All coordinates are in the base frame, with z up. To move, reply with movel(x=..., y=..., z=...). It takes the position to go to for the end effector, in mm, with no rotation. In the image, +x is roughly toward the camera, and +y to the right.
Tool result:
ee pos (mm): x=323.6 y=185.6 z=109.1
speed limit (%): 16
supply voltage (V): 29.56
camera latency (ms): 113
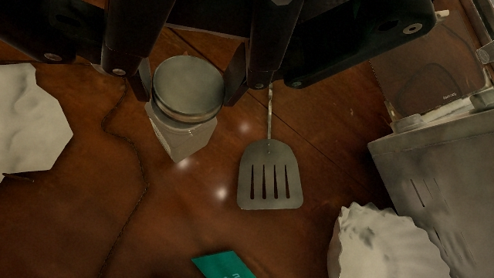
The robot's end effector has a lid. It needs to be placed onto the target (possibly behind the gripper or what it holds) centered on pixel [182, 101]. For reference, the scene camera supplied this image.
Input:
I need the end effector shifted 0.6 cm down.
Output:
movel(x=323.6, y=185.6, z=103.1)
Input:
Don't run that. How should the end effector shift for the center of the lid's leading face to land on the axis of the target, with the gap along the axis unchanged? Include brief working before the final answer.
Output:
Now at x=323.6 y=185.6 z=109.1
Move by x=1.4 y=-4.6 z=0.0
x: 323.6 + 1.4 = 325.0
y: 185.6 - 4.6 = 181.0
z: 109.1 + 0.0 = 109.1
So: movel(x=325.0, y=181.0, z=109.1)
